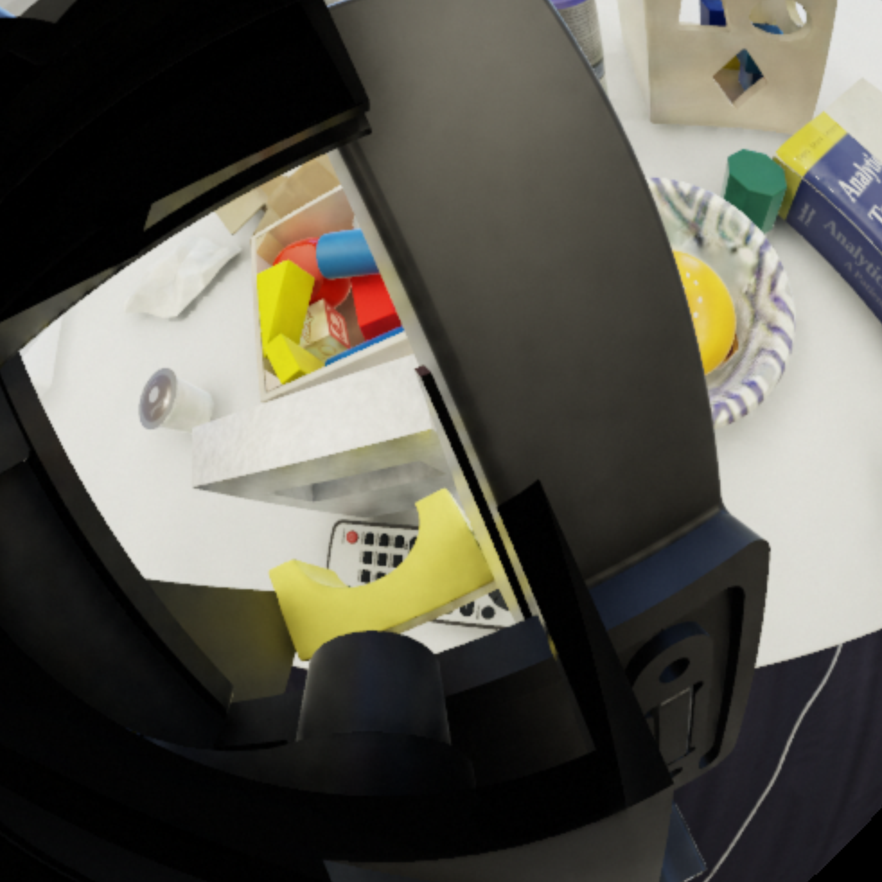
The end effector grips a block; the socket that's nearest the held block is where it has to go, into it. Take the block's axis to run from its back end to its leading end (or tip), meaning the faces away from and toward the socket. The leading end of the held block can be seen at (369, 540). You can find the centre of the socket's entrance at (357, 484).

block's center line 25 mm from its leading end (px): (399, 613)
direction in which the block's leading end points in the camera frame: [-0.36, -0.75, 0.56]
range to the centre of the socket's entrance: 16.8 cm

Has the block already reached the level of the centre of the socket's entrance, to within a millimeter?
no
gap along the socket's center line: 23.1 mm
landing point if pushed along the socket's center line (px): (360, 469)

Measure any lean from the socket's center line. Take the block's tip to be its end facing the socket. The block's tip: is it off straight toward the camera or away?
Away, by 14°.

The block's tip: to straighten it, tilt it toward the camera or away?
Toward, by 14°.

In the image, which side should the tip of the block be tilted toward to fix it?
Right

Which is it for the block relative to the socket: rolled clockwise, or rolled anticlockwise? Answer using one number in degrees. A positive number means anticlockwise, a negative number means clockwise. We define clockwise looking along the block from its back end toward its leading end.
-8

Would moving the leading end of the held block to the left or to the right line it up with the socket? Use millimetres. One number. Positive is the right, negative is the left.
-1.9

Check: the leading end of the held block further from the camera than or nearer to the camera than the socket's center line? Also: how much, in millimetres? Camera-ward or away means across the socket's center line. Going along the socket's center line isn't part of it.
Unclear from this view: somewhere between 35.0 mm nearer and 20.0 mm nearer. A closer look or another angle would help.
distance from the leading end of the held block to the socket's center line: 24.6 mm
